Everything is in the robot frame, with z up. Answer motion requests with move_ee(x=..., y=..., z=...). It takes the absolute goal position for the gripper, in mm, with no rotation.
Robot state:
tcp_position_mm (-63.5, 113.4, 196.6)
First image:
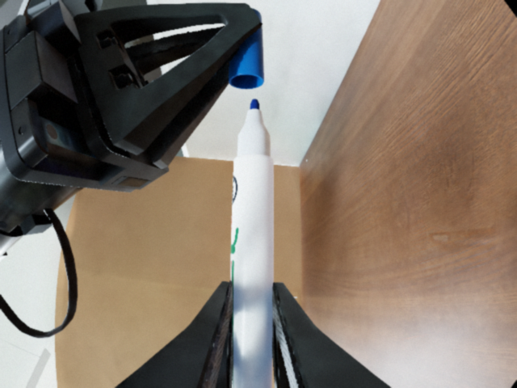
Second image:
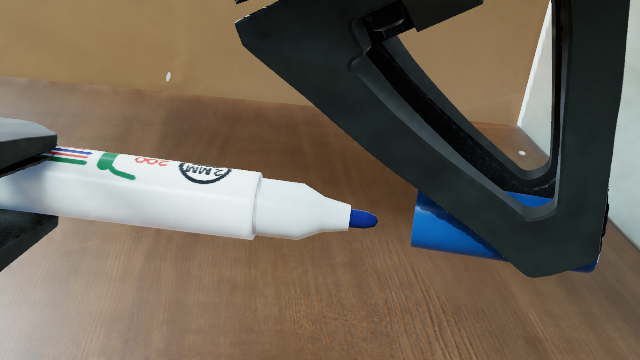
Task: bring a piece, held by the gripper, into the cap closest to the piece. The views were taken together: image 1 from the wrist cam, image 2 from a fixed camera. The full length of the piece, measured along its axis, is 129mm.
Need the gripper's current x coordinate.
-63.5 mm
